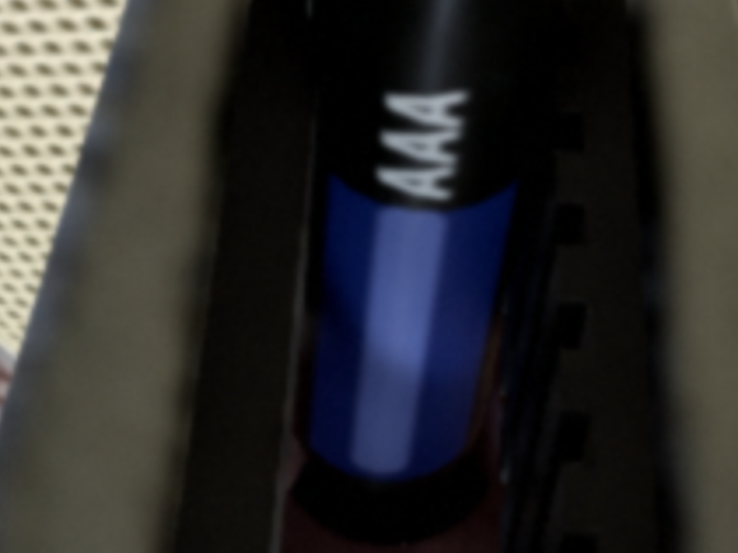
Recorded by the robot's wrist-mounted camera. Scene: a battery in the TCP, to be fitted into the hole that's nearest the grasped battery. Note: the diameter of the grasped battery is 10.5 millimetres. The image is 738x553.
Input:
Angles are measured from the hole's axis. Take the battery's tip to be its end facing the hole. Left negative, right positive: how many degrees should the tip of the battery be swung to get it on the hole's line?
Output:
4°
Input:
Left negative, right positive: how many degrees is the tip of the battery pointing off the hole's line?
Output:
-4°
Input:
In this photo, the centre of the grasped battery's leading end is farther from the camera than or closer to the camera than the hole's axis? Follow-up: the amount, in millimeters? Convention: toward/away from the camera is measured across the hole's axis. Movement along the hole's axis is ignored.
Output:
farther, 0.1 mm
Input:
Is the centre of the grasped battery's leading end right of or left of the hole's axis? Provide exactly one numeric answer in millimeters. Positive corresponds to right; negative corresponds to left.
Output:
-0.2
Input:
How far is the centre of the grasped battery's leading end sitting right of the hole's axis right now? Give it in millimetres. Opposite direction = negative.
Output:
-0.2
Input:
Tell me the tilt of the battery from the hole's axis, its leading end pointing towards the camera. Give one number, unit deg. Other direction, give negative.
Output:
+1
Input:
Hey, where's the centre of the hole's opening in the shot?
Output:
(388, 428)
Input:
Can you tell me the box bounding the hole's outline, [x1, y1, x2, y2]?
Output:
[273, 319, 505, 545]
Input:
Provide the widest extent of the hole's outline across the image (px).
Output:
233 px
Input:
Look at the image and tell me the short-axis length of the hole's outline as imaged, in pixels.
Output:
225 px
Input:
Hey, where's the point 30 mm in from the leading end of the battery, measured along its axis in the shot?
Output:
(429, 65)
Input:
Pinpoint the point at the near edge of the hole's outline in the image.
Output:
(390, 546)
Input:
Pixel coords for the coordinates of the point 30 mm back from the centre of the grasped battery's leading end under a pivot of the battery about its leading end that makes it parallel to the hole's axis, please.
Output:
(379, 80)
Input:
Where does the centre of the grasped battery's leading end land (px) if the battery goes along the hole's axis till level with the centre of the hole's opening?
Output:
(384, 425)
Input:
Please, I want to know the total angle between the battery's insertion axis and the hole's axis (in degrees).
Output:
4°
